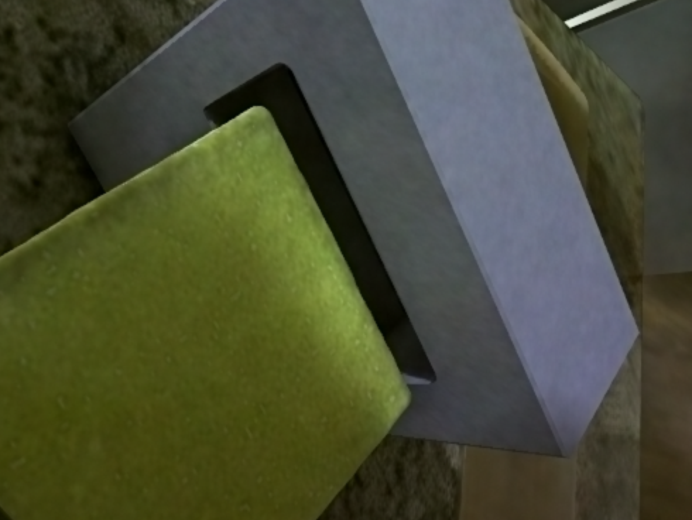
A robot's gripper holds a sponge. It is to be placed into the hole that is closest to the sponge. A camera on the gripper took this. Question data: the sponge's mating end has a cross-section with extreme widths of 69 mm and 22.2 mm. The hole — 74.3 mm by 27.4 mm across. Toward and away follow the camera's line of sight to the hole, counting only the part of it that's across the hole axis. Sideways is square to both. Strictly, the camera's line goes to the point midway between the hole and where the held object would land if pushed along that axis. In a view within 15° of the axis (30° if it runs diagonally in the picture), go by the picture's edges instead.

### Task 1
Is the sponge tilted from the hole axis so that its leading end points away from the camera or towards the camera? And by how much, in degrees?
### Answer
0°

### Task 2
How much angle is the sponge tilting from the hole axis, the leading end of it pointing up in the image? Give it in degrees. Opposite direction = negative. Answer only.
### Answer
0

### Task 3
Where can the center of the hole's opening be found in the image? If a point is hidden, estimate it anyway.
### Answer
(318, 242)

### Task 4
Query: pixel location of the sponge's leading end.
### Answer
(309, 263)

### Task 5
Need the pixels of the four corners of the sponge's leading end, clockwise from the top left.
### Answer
(202, 136), (268, 99), (421, 395), (342, 392)

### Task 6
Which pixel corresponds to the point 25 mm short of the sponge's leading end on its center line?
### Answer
(233, 329)

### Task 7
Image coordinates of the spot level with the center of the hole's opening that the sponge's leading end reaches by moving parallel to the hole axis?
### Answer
(325, 250)
